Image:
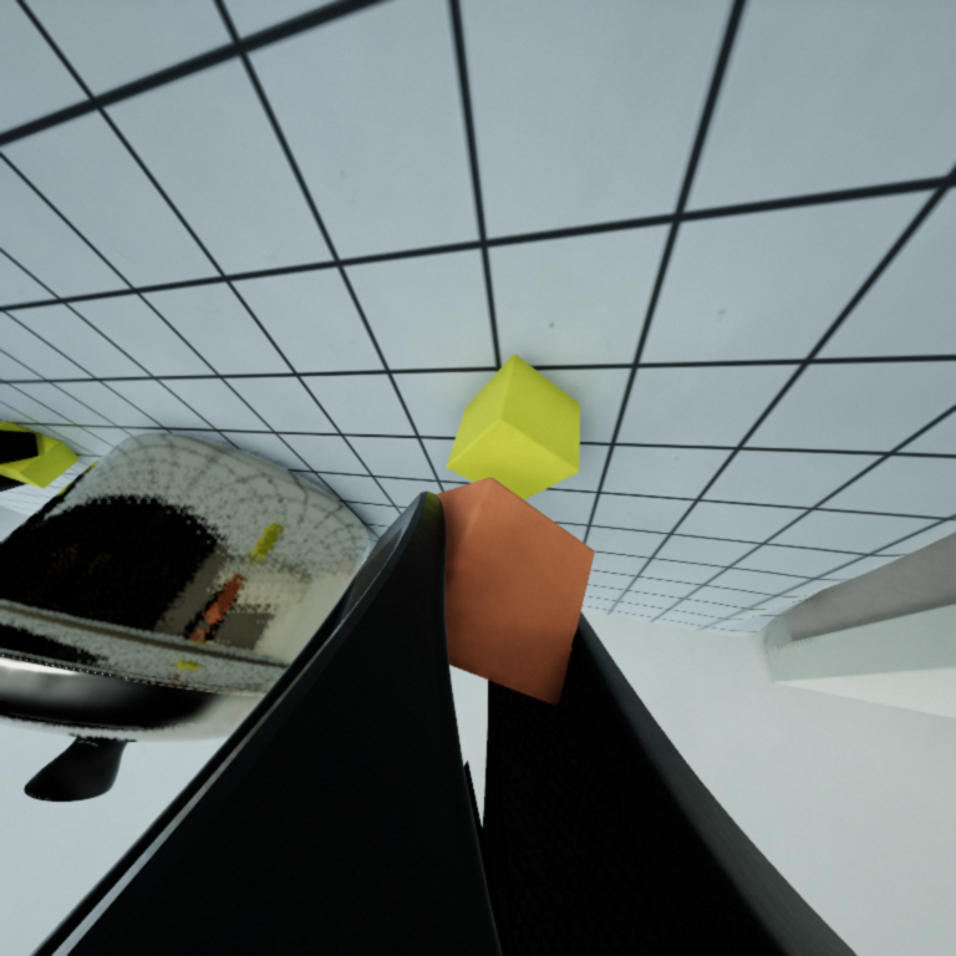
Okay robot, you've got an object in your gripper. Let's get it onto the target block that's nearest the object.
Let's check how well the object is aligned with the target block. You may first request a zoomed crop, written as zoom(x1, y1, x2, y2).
zoom(190, 230, 780, 820)
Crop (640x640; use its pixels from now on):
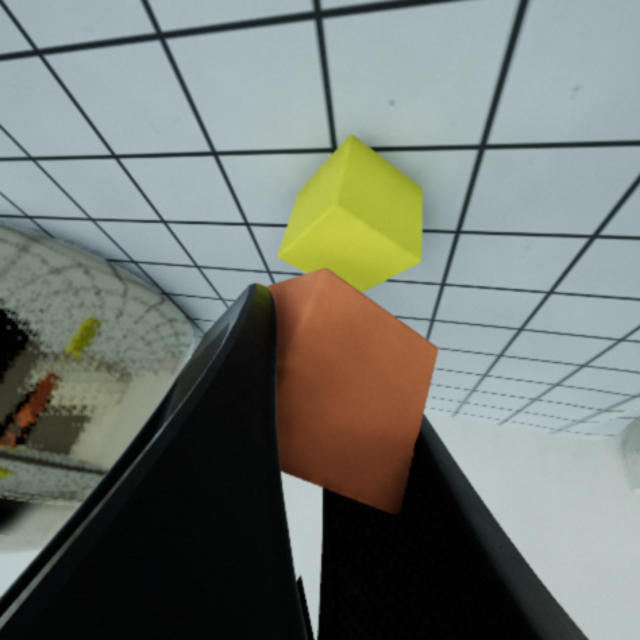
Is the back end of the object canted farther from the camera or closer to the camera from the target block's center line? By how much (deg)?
7.8° farther
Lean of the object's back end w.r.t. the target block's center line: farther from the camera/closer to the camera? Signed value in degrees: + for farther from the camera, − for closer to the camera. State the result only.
7.8
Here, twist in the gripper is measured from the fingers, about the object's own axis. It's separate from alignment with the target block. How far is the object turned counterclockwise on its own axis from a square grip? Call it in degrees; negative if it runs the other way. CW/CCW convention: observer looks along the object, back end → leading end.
0.2
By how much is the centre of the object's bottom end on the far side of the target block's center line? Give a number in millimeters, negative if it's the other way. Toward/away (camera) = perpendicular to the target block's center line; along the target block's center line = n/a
-13.0
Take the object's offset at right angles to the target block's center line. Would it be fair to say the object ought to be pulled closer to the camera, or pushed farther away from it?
pushed
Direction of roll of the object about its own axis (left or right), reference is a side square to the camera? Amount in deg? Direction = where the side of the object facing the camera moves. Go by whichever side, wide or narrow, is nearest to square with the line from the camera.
32.2° right
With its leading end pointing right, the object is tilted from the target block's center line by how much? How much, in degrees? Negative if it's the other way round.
10.7
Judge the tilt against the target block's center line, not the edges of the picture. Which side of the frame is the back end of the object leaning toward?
Left
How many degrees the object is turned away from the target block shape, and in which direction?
3.9° clockwise
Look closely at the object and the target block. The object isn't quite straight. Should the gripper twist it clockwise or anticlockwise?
anticlockwise
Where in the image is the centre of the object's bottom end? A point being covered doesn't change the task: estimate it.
(340, 314)
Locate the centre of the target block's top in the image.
(344, 260)
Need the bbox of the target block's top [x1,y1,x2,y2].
[275, 204, 423, 299]
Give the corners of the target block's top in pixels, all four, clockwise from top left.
(275, 258), (334, 204), (423, 263), (352, 299)
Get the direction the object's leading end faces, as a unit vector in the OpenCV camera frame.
[0.38, -0.83, 0.41]
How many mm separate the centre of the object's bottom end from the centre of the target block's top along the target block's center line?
26.1 mm
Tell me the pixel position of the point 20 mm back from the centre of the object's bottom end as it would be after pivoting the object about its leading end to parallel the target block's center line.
(325, 398)
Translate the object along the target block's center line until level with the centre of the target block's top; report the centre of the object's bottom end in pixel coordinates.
(353, 235)
